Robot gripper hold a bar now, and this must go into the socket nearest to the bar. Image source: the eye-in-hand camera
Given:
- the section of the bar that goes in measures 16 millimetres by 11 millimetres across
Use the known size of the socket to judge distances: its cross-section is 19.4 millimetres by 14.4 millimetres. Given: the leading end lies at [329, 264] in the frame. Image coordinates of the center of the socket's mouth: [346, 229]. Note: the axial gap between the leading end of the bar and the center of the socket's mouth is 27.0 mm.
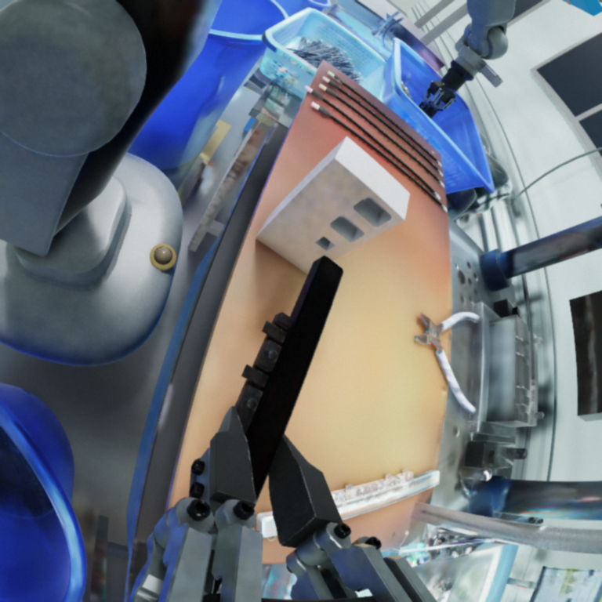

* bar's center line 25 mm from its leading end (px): [315, 300]
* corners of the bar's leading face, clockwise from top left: [313, 260], [325, 253], [345, 268], [333, 275]
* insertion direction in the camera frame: [0.35, -0.82, 0.46]
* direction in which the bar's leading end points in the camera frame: [0.34, -0.81, 0.48]
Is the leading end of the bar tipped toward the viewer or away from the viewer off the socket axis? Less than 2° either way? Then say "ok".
ok
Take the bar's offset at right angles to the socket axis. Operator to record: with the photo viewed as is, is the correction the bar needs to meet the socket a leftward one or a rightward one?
Rightward
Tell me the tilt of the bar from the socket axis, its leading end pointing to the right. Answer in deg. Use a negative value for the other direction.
0
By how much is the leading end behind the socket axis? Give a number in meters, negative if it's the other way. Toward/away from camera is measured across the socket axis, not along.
0.0035
